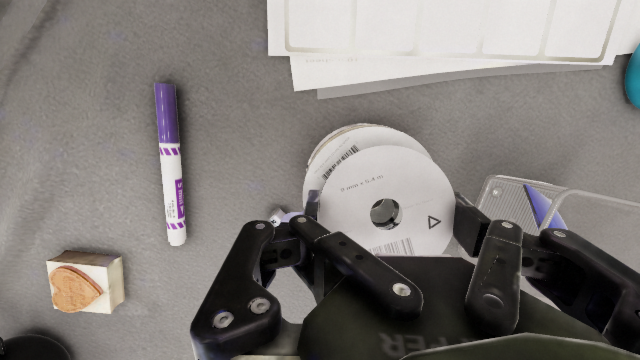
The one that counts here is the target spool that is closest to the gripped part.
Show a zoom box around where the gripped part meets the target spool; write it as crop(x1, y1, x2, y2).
crop(200, 40, 500, 340)
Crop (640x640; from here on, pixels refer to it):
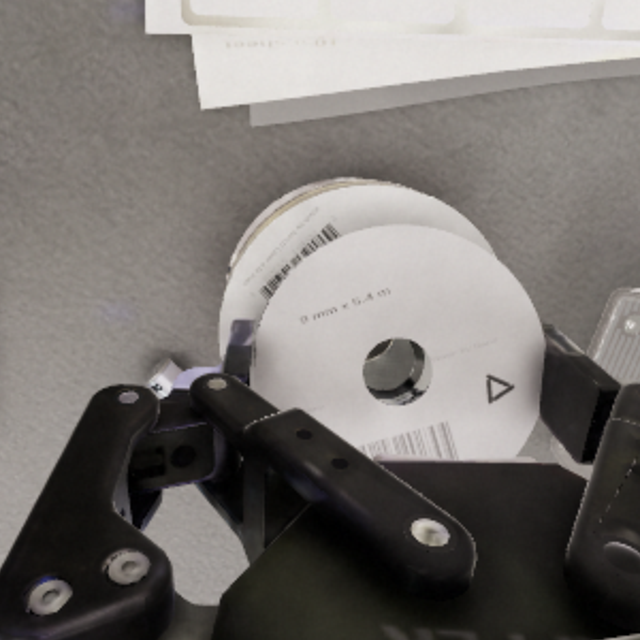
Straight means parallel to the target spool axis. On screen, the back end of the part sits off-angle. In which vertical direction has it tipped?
Up
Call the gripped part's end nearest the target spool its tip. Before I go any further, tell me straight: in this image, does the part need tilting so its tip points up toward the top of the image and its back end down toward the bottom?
Yes
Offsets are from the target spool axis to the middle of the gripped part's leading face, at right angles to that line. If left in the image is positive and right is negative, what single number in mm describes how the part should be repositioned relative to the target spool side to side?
+3.1 mm
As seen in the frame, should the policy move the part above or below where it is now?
Above
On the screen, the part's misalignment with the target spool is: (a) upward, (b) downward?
(b) downward
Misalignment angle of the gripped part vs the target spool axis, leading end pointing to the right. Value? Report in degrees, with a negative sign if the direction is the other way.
4
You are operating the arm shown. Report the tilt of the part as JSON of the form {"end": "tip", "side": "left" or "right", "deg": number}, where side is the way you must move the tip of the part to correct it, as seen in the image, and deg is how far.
{"end": "tip", "side": "left", "deg": 4}
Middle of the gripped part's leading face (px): (383, 359)
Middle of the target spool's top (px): (365, 334)
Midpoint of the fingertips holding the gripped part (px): (382, 336)
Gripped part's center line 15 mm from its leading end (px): (393, 370)
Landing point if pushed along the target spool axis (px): (373, 345)
